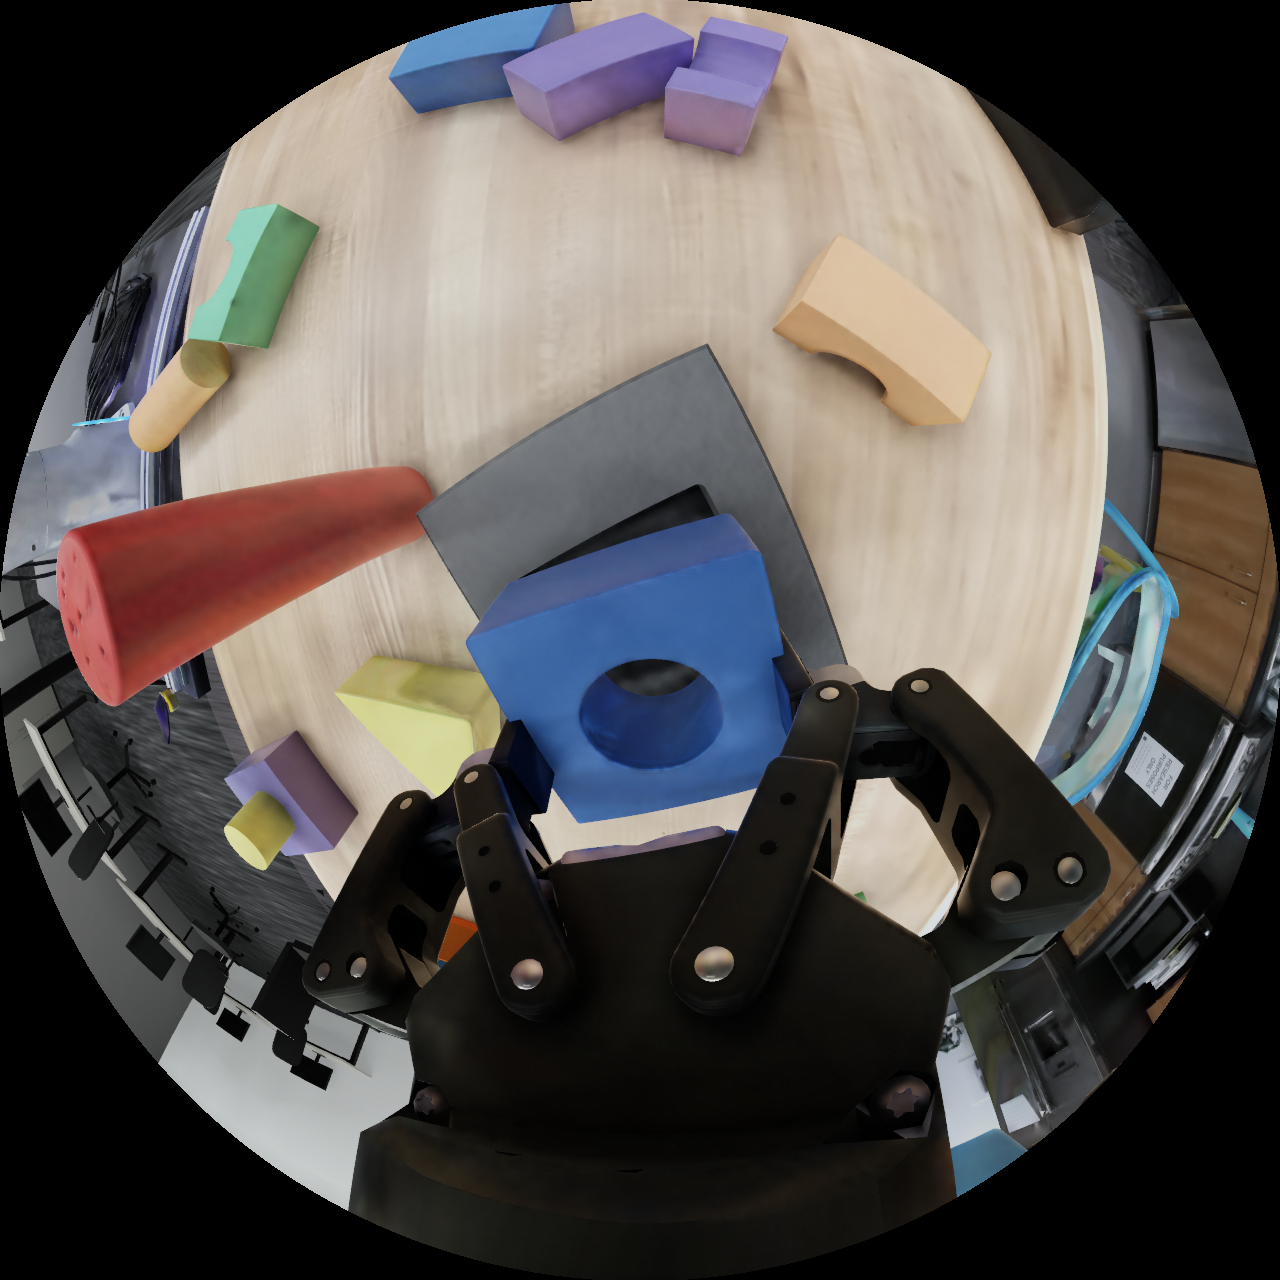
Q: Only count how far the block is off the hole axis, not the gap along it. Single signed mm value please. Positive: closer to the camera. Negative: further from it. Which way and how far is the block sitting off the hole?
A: -1.8

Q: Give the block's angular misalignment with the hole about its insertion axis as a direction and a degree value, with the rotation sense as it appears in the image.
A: clockwise 9 deg

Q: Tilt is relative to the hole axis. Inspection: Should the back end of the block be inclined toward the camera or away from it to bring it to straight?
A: The back end should be inclined 7° toward the camera.

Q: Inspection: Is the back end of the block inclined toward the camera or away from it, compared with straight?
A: The back end is inclined 7° away from the camera.

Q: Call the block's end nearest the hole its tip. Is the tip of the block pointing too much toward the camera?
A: Yes
